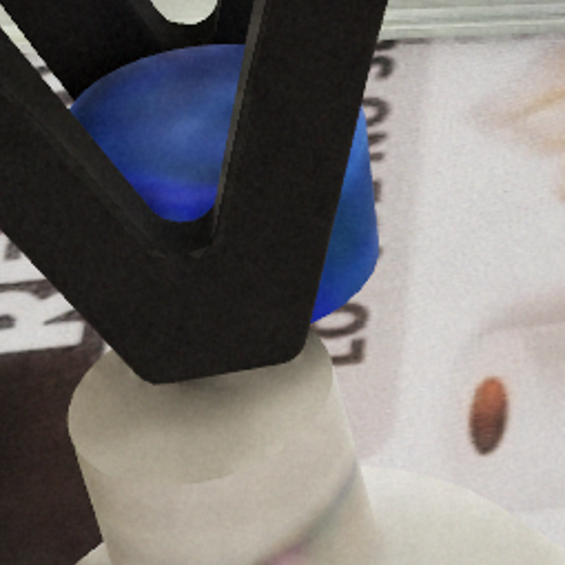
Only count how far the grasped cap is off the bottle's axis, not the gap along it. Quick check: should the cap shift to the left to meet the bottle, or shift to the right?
It should shift to the left.
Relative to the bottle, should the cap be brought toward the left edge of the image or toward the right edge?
It should be brought toward the left edge.
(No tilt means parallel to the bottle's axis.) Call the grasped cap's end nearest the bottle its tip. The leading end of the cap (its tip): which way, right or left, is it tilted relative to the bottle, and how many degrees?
Left, 7.1°
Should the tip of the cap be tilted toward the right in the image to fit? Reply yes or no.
yes
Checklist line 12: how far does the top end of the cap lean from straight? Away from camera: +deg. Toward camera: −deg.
4.1°
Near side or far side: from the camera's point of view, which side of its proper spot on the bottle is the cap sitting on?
Far side
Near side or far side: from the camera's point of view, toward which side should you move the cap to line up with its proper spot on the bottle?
Near side
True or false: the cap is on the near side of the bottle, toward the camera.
False
